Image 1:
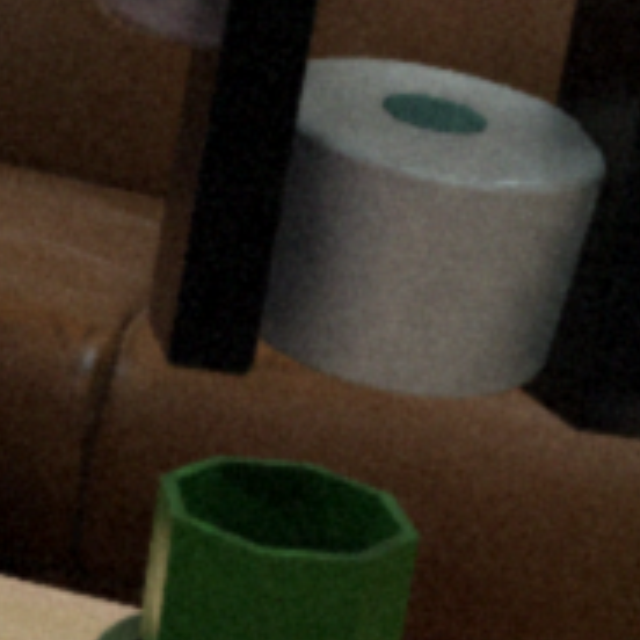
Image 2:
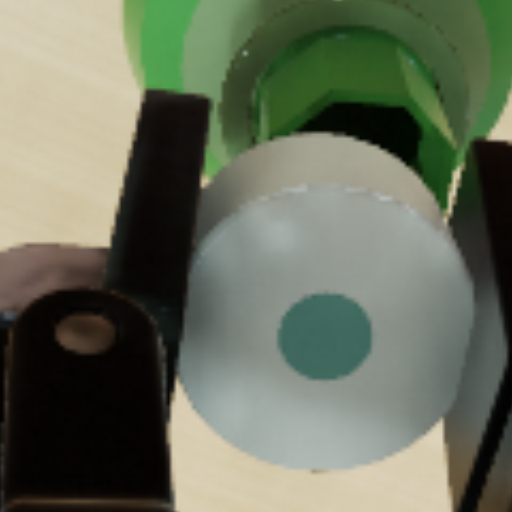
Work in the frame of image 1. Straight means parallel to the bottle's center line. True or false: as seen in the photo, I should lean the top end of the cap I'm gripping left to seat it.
True
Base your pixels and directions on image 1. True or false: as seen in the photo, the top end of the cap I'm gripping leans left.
False
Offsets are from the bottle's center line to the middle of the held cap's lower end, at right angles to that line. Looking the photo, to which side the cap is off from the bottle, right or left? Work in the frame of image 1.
Right
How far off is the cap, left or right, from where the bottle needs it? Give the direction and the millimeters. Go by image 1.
5.8 mm right
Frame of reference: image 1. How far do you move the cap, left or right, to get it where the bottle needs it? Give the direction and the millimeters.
5.8 mm left
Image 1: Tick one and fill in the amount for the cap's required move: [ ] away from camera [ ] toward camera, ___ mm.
Toward camera, 3.2 mm
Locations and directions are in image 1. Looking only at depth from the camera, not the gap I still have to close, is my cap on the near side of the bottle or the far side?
It's on the far side.
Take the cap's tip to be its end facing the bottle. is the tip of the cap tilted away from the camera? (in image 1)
yes
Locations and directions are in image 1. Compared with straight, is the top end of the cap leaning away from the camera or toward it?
Toward
